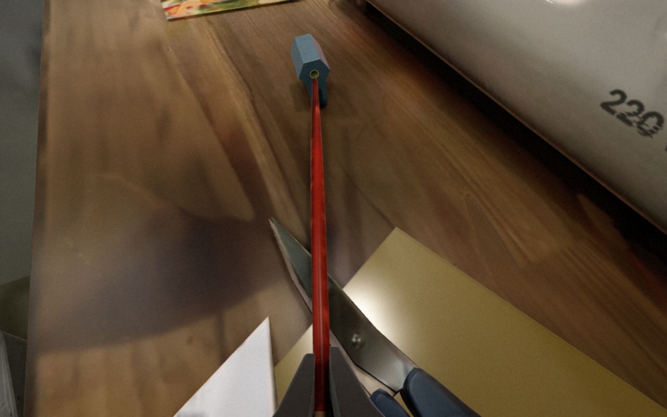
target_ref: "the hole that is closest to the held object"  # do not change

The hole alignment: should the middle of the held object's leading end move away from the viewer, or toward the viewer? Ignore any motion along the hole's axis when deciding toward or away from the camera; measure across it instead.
away

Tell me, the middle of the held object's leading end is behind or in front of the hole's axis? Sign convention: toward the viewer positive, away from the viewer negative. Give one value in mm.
3.1

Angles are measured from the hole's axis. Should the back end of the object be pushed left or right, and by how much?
Right, 11.4°

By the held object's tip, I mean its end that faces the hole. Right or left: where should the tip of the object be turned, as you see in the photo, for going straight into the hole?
left

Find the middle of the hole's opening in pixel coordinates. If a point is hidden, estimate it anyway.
(314, 74)

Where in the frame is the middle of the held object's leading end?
(314, 79)

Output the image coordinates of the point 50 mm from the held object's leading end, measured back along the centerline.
(315, 134)

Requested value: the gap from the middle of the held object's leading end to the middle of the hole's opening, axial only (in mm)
10.4 mm

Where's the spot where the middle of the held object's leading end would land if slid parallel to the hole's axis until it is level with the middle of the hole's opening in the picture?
(311, 70)

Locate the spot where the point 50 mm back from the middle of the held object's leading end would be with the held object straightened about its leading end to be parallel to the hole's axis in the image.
(333, 132)
